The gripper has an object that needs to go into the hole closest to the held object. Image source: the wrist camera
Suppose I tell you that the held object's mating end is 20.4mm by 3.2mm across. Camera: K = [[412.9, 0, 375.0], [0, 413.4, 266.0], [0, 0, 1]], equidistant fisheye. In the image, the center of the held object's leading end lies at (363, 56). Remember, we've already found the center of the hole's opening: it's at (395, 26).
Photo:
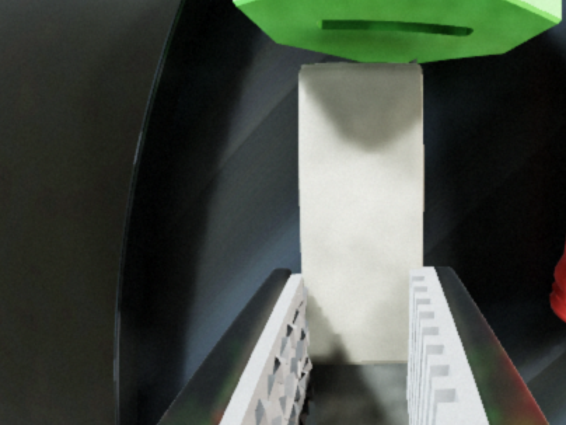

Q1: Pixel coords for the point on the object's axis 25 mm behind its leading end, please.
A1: (359, 209)
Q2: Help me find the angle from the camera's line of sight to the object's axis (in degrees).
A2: 72
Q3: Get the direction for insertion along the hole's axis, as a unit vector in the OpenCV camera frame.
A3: [0.03, -0.95, -0.31]
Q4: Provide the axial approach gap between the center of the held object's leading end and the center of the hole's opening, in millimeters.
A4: 3.7
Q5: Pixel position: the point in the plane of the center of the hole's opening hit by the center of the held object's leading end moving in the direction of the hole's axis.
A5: (363, 34)
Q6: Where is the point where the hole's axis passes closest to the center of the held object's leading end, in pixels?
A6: (394, 49)
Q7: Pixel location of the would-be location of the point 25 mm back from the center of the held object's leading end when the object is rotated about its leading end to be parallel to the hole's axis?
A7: (358, 207)
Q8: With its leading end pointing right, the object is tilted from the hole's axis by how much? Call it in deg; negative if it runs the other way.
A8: -1
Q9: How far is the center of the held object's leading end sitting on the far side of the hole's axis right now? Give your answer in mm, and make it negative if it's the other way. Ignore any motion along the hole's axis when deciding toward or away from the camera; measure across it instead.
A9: 6.1
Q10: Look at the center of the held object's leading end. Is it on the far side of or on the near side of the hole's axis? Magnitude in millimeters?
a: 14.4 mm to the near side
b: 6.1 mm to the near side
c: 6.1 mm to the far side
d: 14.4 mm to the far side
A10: c
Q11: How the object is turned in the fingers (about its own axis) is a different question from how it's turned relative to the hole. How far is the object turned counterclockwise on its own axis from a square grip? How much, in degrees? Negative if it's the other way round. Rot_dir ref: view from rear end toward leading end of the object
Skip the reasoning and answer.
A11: -2
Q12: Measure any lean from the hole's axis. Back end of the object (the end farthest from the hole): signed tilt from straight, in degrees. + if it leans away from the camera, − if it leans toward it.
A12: -7°
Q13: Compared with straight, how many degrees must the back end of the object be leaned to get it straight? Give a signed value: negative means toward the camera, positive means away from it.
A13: +7°
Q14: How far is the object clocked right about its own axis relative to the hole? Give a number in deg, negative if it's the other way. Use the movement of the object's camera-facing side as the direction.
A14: 2
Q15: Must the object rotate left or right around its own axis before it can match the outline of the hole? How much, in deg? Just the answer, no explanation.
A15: 2° left
